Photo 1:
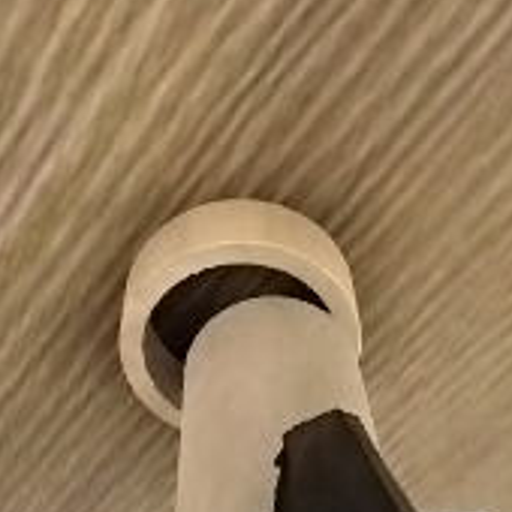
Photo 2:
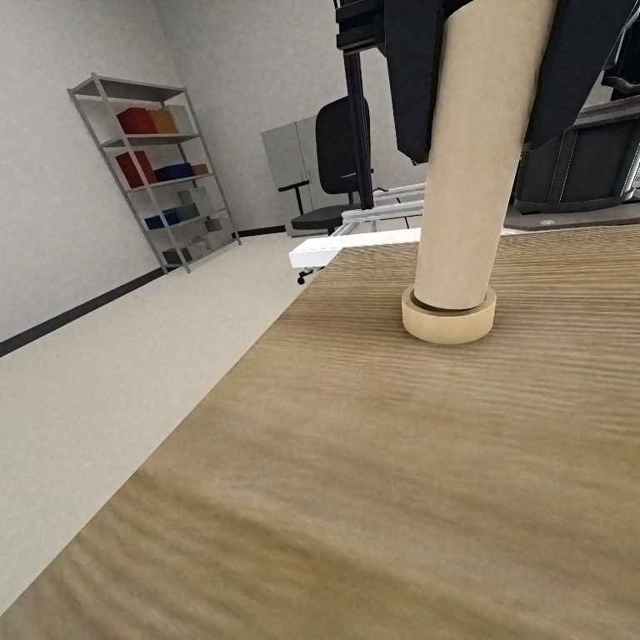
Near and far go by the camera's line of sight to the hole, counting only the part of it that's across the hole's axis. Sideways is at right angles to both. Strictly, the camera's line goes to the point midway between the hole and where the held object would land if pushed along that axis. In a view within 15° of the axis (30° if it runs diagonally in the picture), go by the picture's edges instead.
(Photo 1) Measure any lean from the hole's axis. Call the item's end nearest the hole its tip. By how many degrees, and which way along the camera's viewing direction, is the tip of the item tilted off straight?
7° away from the camera
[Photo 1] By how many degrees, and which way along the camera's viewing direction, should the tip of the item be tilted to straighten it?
7° toward the camera
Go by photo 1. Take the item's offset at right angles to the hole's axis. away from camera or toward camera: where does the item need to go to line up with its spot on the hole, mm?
toward camera, 3.3 mm
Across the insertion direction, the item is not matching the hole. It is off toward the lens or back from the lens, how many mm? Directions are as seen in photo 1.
Back from the lens, 3.3 mm.
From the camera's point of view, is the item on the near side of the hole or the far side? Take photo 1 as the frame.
The far side.
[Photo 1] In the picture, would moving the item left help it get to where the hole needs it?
Yes
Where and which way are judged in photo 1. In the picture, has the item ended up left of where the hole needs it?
No
